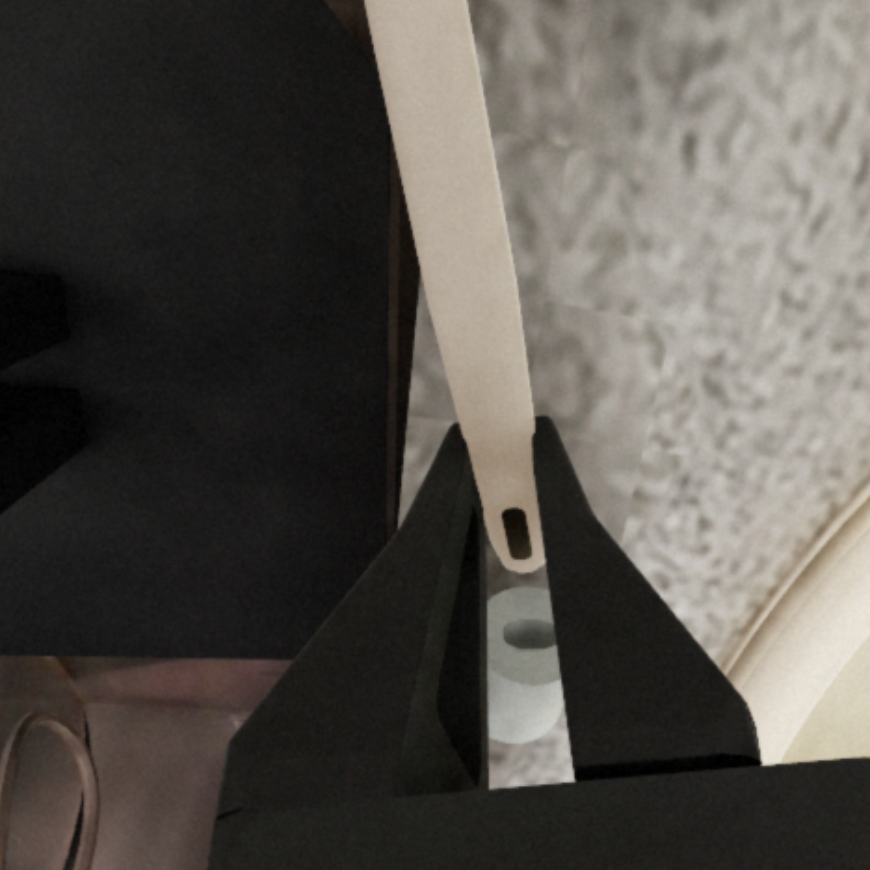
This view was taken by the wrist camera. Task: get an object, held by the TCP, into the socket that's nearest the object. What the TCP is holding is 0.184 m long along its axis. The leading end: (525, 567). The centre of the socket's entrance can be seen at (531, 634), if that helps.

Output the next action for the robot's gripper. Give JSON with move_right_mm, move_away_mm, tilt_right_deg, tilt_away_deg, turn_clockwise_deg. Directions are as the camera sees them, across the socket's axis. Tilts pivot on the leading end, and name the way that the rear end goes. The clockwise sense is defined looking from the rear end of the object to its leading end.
{"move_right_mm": 5.1, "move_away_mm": -1.5, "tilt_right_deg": 13, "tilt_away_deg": 4, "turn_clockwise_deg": 0}
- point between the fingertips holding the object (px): (505, 442)
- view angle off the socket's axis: 30.3°
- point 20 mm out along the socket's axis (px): (543, 590)
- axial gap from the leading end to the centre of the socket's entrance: 25.1 mm
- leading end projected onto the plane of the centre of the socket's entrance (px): (512, 623)
